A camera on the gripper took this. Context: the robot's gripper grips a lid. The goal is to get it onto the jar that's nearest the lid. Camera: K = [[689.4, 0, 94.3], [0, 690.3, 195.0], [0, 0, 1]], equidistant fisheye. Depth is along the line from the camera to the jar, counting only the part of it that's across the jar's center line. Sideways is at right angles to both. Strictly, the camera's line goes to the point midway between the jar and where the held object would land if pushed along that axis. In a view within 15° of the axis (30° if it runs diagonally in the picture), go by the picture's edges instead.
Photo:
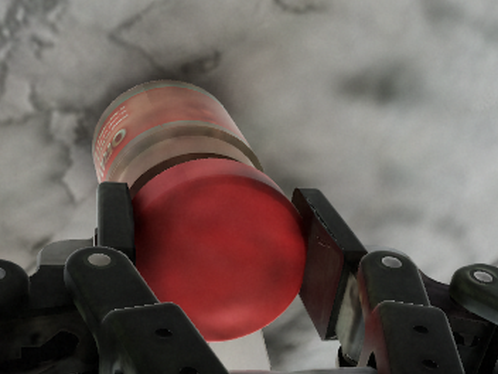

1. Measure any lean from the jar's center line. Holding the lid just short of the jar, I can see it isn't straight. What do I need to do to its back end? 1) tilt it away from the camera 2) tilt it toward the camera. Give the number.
1
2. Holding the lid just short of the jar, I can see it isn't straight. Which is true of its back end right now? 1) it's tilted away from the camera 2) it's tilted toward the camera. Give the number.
2
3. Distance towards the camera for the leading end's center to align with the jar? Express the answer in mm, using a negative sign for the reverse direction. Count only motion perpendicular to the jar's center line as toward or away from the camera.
-0.5
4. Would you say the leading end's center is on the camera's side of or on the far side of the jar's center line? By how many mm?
camera's side, 0.5 mm
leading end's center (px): [208, 242]
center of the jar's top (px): [197, 223]
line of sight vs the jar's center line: 33°
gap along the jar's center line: 10.5 mm
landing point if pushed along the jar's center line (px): [200, 220]
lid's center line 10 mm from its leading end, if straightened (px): [216, 266]
